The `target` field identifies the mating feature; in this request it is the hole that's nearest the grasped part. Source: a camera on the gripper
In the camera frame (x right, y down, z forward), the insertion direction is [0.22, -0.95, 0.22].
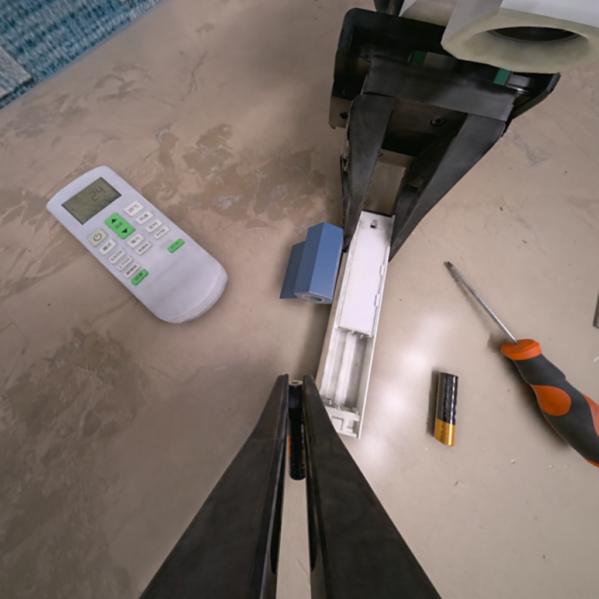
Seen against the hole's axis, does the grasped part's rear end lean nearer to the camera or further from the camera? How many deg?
2.0° further

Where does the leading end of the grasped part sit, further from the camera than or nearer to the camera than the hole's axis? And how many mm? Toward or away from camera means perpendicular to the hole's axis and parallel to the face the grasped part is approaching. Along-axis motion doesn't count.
Can't tell exactly from this view: probably between 9 mm nearer and 3 mm further. I'd look again from closer, or from another side.

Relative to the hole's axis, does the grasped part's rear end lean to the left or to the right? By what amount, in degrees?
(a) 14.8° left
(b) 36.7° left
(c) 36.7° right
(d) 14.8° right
d

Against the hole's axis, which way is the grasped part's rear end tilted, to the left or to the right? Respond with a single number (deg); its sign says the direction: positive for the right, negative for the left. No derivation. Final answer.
14.8

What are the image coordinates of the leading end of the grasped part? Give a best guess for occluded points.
(295, 380)

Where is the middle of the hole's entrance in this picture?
(312, 298)

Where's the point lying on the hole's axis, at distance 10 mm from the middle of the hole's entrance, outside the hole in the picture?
(309, 313)

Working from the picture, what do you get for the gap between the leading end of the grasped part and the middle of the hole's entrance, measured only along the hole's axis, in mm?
50

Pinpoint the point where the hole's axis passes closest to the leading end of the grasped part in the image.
(295, 379)

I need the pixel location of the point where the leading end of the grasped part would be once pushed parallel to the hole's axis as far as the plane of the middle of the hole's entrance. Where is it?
(312, 296)
